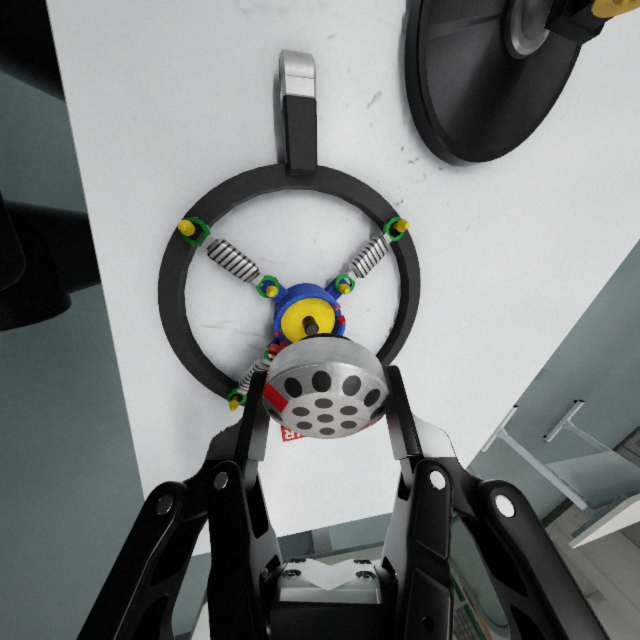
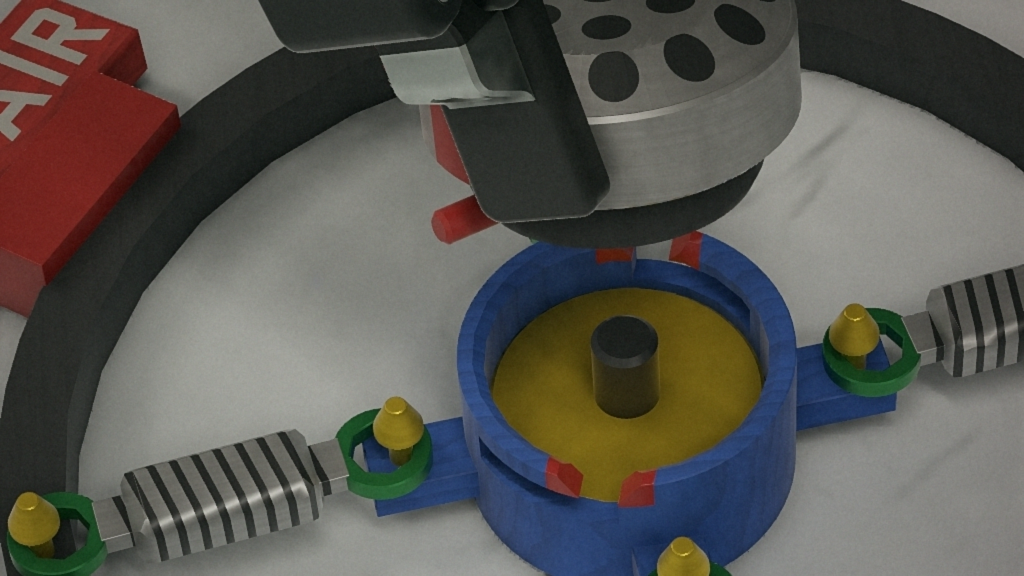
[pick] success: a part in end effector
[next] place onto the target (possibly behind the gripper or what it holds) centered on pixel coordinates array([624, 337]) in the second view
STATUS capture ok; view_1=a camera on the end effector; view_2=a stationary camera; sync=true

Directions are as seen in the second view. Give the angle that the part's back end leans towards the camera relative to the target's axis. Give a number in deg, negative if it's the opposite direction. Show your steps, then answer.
Leading end at x=617, y=175
30 mm back along its center line: x=602, y=18
If it were straight, that would be at x=610, y=53
The difference has a component of 41.6 px away from the camera
At about 4.52 px/mm, that's 41.6 / 4.52 = 9.2 mm
Its back end leans asin(9.2 / 30) = 18° that way, so its leading end points towards the camera
Answer: -18
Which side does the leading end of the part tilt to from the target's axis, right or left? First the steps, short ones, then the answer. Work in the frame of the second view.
Leading end at x=617, y=175
30 mm back along its center line: x=602, y=18
If it were straight, that would be at x=610, y=53
The difference has a component of 6.2 px left
At about 6.18 px/mm, that's 6.2 / 6.18 = 1.0 mm
Its back end leans asin(1.0 / 30) = 2° that way, so its leading end points right
Answer: right
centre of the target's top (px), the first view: x=312, y=330
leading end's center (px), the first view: x=325, y=362
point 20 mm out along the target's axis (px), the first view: x=317, y=342
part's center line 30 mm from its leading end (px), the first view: x=325, y=408
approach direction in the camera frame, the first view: [-0.22, -0.40, 0.89]
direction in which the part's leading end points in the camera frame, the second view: [0.09, 0.84, 0.54]
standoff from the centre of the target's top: 43.8 mm
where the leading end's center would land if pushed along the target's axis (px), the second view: x=625, y=337
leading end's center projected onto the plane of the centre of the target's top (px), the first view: x=312, y=330
